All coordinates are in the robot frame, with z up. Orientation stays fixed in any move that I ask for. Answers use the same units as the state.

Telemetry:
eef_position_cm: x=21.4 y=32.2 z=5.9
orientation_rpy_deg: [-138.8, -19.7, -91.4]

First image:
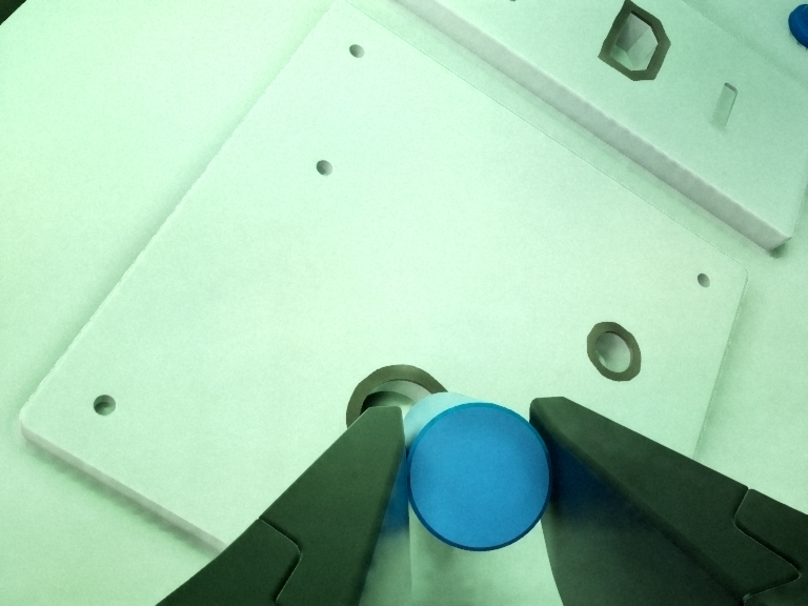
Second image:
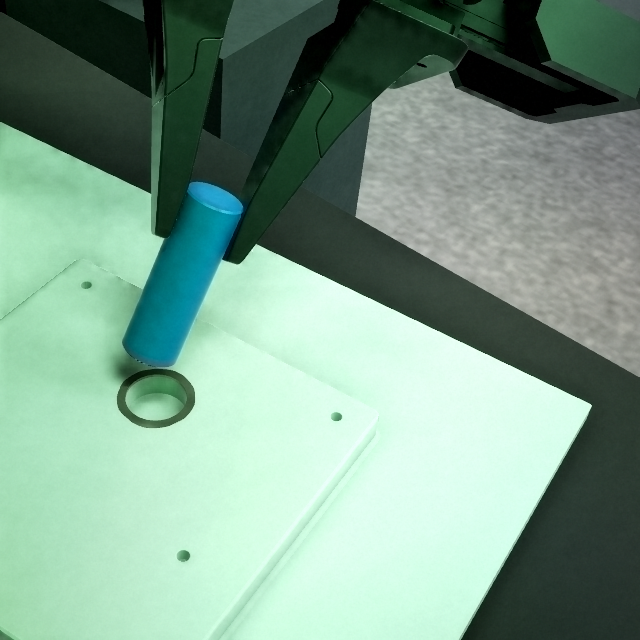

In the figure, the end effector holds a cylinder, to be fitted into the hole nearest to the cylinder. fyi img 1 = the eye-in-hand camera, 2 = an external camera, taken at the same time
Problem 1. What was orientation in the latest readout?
[-138.8, -19.7, -91.4]
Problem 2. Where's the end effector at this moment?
x=21.4 y=32.2 z=5.9
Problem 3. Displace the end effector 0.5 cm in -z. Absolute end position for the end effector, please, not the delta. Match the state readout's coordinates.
x=21.4 y=32.2 z=5.4
